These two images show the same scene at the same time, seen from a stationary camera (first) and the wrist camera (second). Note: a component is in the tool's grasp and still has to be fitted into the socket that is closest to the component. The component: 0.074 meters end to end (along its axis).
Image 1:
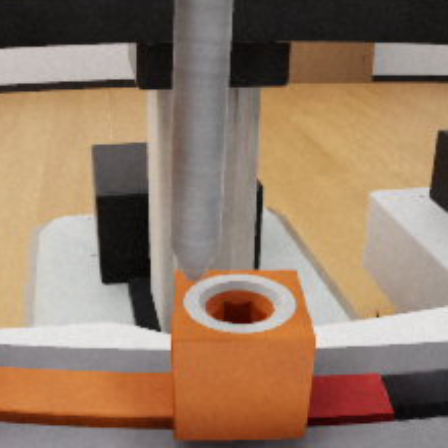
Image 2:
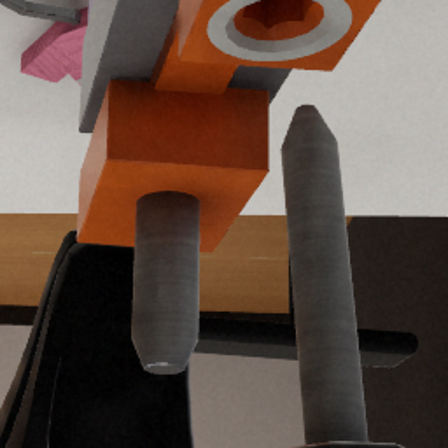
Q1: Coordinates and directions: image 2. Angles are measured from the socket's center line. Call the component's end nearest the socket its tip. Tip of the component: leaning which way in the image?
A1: Left

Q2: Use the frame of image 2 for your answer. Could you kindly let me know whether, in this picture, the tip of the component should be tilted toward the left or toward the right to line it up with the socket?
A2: The tip should be tilted toward the right.

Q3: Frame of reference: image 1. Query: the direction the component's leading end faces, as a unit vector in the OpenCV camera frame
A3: [-0.05, 0.91, 0.40]

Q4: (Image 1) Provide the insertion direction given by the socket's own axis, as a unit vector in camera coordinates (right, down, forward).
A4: [-0.03, 0.94, 0.35]

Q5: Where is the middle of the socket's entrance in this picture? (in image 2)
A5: (278, 25)

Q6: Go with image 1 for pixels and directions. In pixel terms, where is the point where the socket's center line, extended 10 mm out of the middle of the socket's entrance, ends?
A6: (242, 234)

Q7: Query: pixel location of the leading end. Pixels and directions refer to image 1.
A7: (194, 278)

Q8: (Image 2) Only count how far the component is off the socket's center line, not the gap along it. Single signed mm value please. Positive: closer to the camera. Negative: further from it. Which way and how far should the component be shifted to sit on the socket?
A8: 7.3

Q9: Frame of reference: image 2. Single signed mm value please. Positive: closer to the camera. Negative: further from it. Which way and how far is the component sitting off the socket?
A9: -7.3

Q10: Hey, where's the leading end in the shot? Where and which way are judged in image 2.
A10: (305, 107)

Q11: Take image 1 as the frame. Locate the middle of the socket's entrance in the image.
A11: (239, 301)

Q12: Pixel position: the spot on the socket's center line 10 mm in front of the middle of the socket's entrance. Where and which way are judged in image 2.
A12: (278, 107)

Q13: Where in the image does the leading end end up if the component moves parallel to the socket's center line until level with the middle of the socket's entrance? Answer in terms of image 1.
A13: (194, 321)

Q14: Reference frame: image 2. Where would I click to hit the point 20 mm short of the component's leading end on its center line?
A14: (320, 272)

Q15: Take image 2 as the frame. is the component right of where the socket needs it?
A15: yes

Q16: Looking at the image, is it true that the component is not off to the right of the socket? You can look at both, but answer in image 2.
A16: No

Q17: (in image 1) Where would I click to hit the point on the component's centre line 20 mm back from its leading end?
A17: (199, 124)

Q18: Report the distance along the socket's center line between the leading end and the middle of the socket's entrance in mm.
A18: 6.3 mm

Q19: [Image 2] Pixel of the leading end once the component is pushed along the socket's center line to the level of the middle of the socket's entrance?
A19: (304, 57)

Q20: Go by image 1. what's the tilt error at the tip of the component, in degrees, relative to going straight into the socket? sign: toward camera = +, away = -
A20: -3°

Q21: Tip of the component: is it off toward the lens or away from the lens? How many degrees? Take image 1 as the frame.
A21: Away from the lens, 3°
